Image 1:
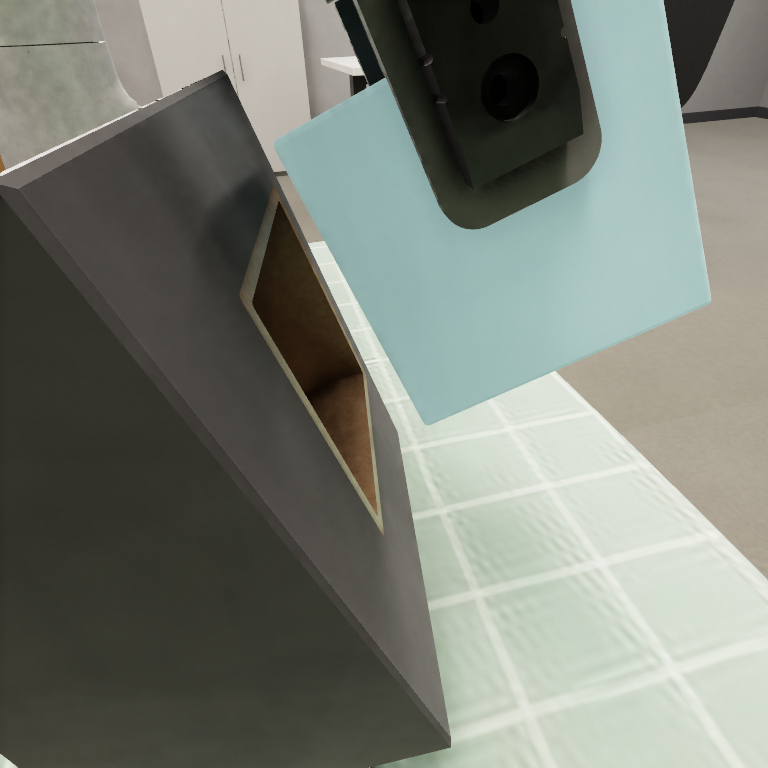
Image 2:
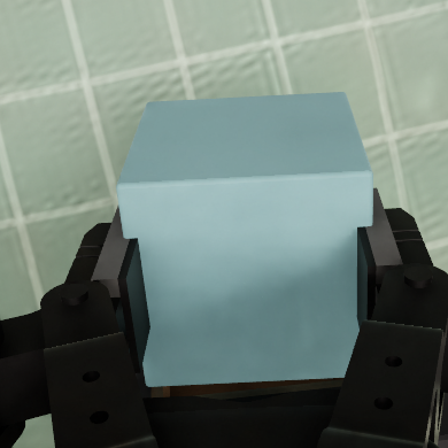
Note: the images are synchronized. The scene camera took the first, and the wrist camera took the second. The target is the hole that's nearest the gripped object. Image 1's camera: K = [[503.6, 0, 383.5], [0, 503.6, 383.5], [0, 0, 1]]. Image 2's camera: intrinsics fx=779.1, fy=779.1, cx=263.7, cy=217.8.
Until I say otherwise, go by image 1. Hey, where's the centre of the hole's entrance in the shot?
(325, 349)
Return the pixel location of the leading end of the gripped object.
(357, 262)
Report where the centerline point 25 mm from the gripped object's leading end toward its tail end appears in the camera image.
(474, 202)
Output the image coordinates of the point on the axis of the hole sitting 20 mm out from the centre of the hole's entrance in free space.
(412, 317)
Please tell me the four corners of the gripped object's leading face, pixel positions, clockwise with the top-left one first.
(269, 143), (301, 126), (400, 320), (425, 429)
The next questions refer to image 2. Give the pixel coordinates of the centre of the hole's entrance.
(256, 334)
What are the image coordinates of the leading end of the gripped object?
(257, 318)
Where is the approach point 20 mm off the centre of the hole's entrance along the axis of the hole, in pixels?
(253, 270)
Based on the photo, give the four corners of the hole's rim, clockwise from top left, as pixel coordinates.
(161, 299), (329, 283), (371, 376), (162, 398)
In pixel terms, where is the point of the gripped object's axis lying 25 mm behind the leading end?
(251, 232)
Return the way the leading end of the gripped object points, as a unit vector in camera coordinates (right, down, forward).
[0.05, 0.89, 0.46]
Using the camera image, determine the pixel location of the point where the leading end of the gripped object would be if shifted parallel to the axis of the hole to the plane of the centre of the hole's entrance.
(259, 364)
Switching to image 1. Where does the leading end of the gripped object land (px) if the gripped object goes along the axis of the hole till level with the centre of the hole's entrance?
(294, 286)
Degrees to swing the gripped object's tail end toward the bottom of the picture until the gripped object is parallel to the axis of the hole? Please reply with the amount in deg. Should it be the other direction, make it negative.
5
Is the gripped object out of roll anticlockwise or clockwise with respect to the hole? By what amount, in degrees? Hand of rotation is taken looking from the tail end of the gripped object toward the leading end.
7° clockwise
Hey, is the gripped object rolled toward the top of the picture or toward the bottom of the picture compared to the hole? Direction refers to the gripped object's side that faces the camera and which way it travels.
up
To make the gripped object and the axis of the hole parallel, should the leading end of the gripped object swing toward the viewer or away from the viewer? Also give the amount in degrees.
1° toward
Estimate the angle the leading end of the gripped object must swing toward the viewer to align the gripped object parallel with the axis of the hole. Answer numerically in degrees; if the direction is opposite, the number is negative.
1
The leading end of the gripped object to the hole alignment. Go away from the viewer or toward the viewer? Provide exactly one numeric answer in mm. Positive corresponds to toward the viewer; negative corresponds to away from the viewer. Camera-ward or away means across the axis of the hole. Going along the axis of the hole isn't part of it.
-6
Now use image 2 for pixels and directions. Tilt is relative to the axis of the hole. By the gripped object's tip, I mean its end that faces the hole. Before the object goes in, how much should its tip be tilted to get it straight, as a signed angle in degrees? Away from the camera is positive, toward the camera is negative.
-5°
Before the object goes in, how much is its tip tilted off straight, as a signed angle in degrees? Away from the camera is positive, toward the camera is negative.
+5°
